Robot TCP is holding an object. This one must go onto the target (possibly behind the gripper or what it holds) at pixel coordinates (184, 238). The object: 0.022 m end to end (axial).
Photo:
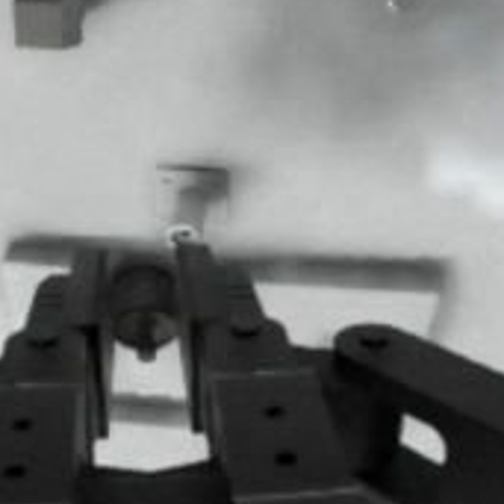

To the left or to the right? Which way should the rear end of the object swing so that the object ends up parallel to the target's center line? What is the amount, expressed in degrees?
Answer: Left, 10 deg
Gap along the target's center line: 20.1 mm
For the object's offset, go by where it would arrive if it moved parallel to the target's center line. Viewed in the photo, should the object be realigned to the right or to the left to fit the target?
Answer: Right
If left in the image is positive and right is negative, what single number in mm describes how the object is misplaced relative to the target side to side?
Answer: +7.1 mm
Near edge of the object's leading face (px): [148, 251]
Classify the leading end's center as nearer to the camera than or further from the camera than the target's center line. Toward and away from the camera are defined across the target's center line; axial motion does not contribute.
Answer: Nearer
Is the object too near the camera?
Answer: Yes
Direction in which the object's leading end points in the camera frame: [-0.04, -0.58, 0.81]
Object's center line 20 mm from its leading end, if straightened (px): [127, 348]
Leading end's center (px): [143, 278]
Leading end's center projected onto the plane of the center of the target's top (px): [156, 218]
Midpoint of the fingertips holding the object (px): [144, 305]
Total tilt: 10 deg
